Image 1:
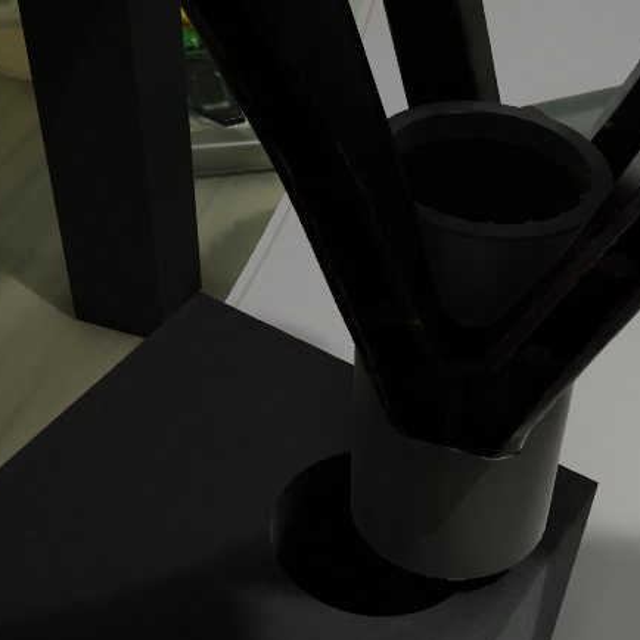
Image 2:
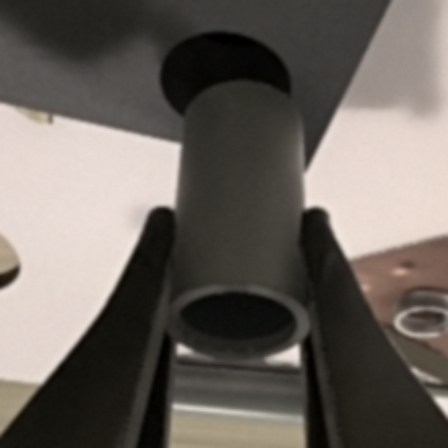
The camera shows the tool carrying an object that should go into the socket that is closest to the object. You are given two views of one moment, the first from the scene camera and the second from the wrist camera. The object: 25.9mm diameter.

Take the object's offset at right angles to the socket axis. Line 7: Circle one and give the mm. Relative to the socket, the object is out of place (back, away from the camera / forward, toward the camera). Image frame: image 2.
Back, away from the camera, 8 mm
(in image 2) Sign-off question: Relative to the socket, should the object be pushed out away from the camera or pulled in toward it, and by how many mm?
In toward the camera, 8 mm
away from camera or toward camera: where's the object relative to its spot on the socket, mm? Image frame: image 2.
away from camera, 8 mm
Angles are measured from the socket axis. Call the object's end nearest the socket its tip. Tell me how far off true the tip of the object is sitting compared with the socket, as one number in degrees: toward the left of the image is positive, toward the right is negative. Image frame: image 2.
3°
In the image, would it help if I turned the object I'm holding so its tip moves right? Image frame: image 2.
Yes
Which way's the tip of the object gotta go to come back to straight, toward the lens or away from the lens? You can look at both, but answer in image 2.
Toward
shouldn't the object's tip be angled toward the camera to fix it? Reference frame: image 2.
yes
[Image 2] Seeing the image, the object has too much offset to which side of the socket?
The right
